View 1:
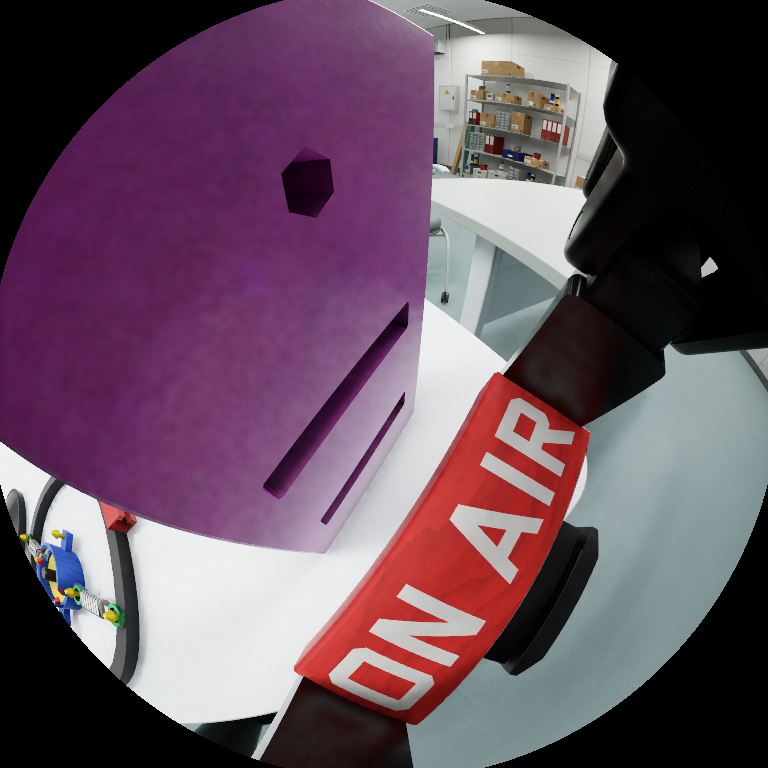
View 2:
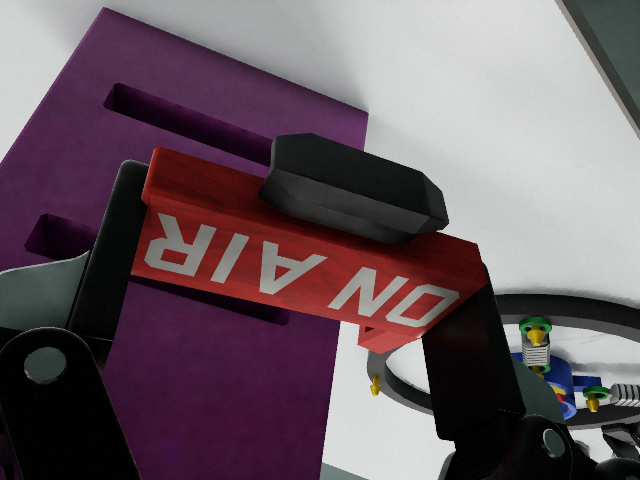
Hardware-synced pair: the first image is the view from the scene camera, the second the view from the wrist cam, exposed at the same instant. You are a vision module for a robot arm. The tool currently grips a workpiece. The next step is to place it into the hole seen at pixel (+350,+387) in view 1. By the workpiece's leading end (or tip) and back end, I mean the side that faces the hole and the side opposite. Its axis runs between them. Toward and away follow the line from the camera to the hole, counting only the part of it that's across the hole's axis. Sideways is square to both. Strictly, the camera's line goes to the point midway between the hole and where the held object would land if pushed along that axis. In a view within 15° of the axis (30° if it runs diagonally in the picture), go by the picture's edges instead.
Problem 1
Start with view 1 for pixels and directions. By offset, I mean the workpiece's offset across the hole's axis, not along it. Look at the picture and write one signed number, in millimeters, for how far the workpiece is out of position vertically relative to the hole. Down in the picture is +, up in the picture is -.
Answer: +22.9 mm
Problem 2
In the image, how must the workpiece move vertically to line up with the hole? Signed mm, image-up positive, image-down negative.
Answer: +22.9 mm
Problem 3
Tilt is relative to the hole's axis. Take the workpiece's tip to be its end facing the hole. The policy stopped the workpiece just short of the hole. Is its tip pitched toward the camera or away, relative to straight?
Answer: Its tip is pitched toward the camera.
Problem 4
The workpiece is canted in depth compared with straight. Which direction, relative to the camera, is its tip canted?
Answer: Toward the camera
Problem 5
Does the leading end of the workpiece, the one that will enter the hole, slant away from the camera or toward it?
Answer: toward
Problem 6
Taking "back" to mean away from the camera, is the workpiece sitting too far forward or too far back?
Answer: too far forward
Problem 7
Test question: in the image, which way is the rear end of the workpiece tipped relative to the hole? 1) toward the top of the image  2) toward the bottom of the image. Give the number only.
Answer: 2
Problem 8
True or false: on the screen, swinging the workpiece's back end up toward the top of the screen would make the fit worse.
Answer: False
